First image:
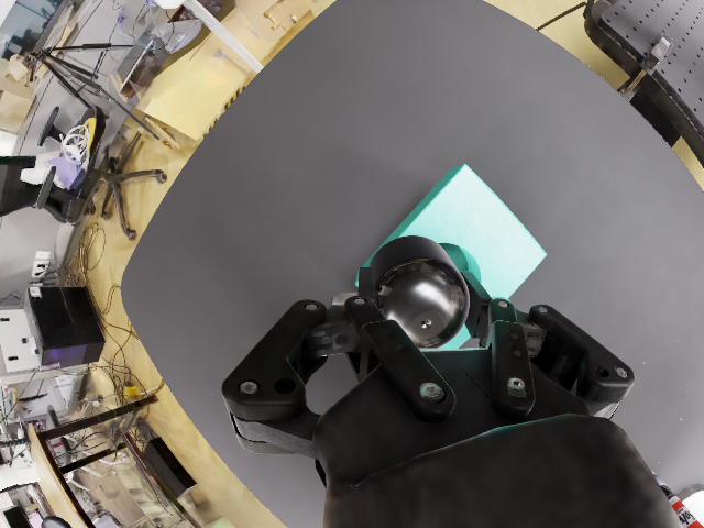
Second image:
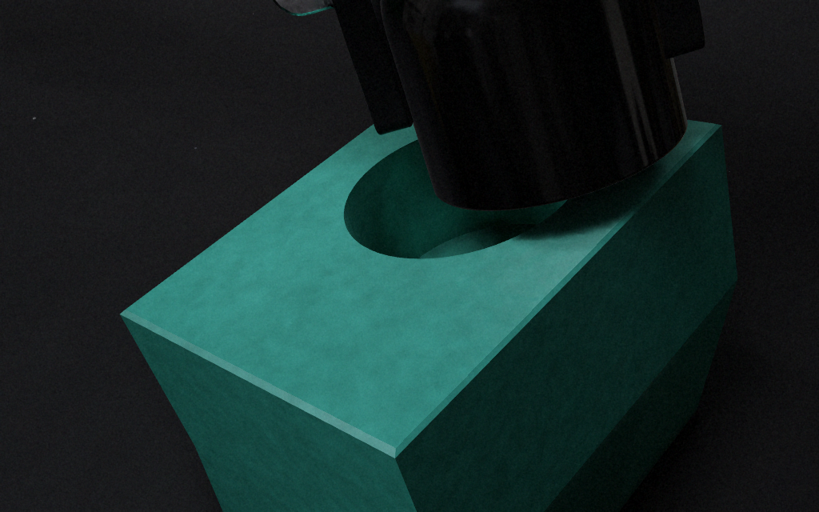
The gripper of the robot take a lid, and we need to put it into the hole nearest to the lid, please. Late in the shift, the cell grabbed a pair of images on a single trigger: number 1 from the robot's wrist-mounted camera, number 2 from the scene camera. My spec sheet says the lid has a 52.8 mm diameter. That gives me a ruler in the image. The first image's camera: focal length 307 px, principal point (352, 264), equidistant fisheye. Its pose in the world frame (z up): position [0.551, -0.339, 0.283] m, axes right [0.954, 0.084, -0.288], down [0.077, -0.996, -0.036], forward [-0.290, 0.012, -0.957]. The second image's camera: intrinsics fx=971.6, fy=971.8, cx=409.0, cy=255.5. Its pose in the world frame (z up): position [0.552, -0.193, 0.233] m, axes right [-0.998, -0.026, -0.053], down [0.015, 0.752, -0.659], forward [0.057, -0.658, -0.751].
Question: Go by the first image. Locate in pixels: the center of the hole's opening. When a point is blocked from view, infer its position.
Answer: (442, 284)
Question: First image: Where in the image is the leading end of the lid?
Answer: (410, 276)
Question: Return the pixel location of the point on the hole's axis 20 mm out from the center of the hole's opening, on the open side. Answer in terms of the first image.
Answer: (449, 293)
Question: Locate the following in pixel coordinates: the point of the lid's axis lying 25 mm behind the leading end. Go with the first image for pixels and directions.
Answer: (416, 296)
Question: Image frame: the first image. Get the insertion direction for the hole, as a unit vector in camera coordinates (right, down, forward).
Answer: [0.08, -0.21, 0.98]
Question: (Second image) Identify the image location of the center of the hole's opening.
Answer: (460, 183)
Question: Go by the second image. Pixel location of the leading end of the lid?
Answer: (556, 152)
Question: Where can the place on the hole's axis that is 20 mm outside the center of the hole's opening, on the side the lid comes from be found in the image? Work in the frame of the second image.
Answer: (437, 102)
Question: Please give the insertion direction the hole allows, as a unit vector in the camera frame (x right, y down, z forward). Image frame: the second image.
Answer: [0.27, 0.79, 0.55]
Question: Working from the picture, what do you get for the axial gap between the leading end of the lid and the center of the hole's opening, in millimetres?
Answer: 5.9
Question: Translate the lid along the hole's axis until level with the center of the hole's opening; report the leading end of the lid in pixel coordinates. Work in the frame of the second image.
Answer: (561, 176)
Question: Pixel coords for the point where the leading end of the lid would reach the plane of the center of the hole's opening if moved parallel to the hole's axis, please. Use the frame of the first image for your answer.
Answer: (409, 274)
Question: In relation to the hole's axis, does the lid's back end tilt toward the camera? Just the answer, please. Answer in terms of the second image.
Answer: no
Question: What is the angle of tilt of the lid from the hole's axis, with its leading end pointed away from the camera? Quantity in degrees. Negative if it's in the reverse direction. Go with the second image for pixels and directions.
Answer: -10
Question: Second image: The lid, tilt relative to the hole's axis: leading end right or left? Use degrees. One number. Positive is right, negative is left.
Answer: 2
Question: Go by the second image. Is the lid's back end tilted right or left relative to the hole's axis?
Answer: left
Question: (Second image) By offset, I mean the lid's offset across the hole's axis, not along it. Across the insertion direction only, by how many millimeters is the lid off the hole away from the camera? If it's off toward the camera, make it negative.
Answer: -7.7 mm
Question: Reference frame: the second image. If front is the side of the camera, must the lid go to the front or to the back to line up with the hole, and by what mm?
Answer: To the back, 7.7 mm.
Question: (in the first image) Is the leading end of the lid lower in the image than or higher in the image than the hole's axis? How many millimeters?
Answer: 6.3 mm higher
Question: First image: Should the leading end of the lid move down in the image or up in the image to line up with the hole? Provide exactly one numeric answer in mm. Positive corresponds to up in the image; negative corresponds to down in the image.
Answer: -6.3
